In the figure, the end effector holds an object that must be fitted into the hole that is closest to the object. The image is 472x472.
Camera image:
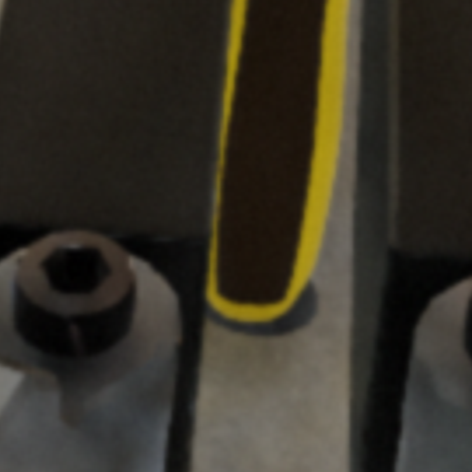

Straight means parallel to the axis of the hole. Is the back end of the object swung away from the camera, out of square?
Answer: No
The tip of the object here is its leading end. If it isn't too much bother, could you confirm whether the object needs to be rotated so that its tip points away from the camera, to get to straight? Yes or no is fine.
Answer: No
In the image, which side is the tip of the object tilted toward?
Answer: Right
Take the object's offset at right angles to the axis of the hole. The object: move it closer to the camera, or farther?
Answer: Farther
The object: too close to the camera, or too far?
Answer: Too close
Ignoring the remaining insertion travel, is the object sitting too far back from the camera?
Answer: No.
